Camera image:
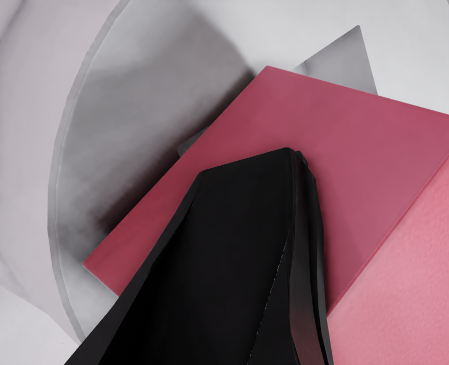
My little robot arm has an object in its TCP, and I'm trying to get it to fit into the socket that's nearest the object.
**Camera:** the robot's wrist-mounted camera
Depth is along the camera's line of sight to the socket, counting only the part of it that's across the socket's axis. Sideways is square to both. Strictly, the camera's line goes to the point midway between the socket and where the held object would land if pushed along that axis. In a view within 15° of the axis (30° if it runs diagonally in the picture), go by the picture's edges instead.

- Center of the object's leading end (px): (247, 235)
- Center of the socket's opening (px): (309, 178)
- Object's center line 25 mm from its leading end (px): (313, 272)
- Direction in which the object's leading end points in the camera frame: [-0.66, -0.27, 0.71]
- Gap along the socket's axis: 7 mm
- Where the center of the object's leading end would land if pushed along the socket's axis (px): (230, 226)
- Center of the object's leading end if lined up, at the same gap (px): (327, 185)
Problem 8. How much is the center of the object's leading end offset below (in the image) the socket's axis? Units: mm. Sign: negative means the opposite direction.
20
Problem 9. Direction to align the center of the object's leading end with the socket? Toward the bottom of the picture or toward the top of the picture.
Up
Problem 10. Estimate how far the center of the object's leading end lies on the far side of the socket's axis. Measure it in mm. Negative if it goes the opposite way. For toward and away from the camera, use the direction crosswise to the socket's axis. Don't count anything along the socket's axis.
-18
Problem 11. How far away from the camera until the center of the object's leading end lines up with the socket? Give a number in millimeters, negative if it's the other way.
18
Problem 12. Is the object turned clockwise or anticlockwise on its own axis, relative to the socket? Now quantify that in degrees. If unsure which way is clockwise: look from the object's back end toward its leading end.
Anticlockwise, 14°
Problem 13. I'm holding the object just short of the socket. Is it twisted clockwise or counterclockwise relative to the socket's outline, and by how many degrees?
Counterclockwise, 14 degrees.
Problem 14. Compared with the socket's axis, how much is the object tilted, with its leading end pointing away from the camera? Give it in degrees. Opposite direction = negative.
1
